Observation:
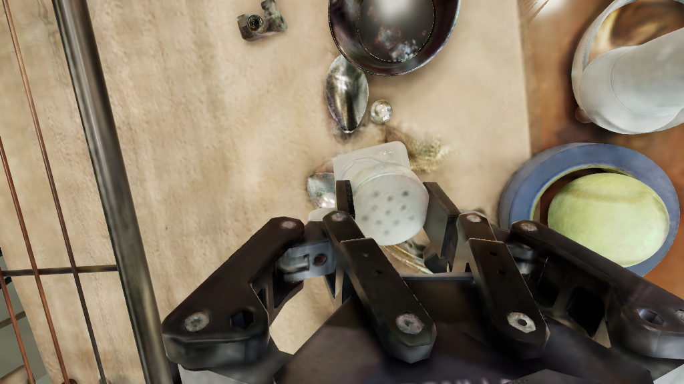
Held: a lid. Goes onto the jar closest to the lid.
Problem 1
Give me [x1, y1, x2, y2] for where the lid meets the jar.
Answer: [300, 90, 480, 270]
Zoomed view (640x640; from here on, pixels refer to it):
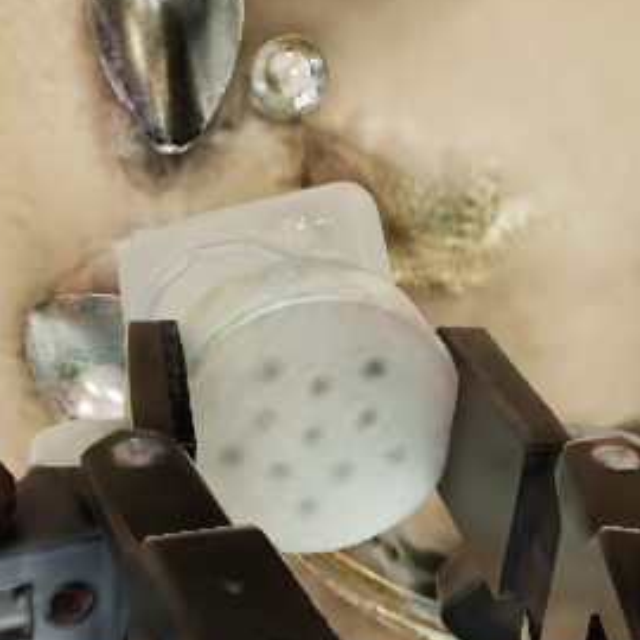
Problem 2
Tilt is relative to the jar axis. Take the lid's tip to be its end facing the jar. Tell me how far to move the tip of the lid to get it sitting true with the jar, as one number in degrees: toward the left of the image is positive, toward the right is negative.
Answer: -15°
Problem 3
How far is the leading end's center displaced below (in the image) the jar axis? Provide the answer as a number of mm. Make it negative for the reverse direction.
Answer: +2.1
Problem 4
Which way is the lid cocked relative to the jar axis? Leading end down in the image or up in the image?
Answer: Up
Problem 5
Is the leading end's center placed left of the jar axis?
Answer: No
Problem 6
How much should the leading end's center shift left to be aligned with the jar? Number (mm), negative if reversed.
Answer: +10.7
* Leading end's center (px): [295, 383]
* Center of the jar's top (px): [232, 354]
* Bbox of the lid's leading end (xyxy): [157, 254, 433, 501]
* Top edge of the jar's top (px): [234, 241]
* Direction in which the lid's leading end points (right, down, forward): [-0.06, -0.40, 0.92]
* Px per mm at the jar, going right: 6.3
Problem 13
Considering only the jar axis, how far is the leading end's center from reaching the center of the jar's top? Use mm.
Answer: Hard to tell when looking along the axis: roughly 0 to 13 mm. A look from the side would help.
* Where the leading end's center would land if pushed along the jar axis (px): [301, 370]
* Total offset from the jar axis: 10.9 mm
